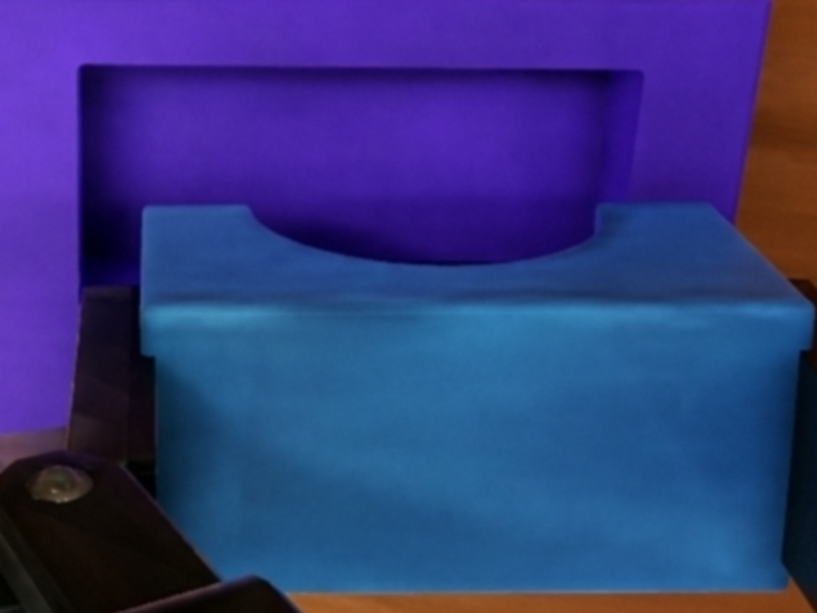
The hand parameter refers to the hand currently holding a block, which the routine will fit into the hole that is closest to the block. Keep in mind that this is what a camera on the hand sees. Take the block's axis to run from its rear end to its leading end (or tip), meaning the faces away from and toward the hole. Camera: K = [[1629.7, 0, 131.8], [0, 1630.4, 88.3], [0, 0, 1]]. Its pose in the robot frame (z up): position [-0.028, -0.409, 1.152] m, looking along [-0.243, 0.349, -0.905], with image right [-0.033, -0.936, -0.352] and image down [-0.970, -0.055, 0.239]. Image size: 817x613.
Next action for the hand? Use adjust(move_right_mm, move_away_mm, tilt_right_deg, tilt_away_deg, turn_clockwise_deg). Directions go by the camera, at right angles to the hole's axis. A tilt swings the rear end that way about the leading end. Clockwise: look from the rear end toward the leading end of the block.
adjust(-3.1, -12.5, -2, 8, 1)
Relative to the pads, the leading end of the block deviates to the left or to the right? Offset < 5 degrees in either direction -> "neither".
neither
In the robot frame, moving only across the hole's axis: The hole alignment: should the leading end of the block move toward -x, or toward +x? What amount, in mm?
11.1 mm +x
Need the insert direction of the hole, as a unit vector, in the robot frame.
[0.15, 0.34, -0.93]
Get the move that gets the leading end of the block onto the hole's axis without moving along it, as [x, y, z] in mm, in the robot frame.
[11.1, 5.4, 3.8]
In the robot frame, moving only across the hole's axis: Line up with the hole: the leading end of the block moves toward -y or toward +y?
+y
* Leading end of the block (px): (421, 328)
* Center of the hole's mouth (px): (352, 192)
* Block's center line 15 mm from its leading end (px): (445, 387)
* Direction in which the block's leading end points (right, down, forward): [0.01, -0.25, 0.97]
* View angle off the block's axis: 25 degrees
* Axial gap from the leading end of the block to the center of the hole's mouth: 10.9 mm
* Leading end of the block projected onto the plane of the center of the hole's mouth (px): (406, 278)
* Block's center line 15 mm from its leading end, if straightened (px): (445, 406)
